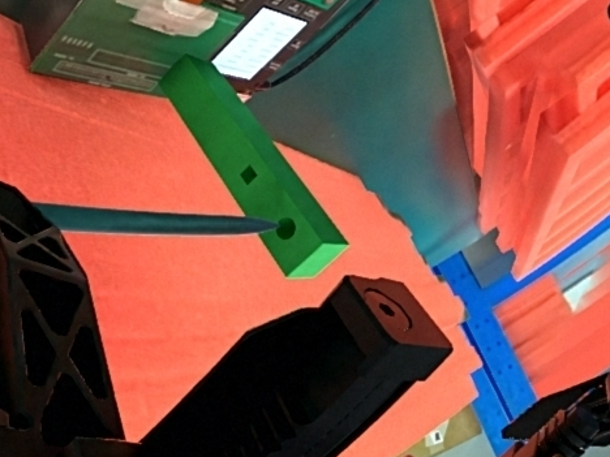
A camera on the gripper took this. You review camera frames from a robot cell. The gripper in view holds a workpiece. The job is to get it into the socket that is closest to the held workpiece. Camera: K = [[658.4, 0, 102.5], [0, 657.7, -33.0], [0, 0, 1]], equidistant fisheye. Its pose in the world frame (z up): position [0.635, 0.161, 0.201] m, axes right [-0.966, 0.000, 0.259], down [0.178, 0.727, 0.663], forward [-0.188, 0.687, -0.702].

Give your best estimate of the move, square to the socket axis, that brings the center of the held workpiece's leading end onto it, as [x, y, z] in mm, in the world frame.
[0.1, 0.1, 0.8]
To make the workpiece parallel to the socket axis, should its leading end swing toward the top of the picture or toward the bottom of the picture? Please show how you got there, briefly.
Leading end at [277, 225]
50 mm back along its center line: [185, 224]
If it were straight, that would be at [186, 215]
The difference has a component of 8.6 px toward the bottom of the picture
At about 3.35 px/mm, that's 8.6 / 3.35 = 2.6 mm
Its rear end leans asin(2.6 / 50) = 3° that way, so its leading end points toward the top of the picture
So: down
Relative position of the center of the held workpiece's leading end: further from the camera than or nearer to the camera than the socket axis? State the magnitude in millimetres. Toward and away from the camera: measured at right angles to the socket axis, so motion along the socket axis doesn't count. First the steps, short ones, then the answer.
Leading end at [277, 225], socket at [285, 228]
Gap along the axis ≈ 5.0 mm
Pushed straight in, it lands at [285, 226]
Its miss has a component of 0.7 px further from the camera
Scale that way ≈ 2.37 px/mm
Offset = 0.7 / 2.37 = 0.3 mm
So: further, 0.3 mm
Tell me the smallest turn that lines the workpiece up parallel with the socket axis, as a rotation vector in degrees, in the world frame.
[1, 2, -2]
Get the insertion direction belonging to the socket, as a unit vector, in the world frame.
[-0.75, 0.66, 0.00]
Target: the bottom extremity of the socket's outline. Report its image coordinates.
[284, 239]
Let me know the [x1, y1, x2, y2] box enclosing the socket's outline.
[275, 217, 295, 239]
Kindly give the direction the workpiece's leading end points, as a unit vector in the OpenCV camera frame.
[0.74, 0.30, 0.61]
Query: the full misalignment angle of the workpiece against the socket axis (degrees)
3 deg
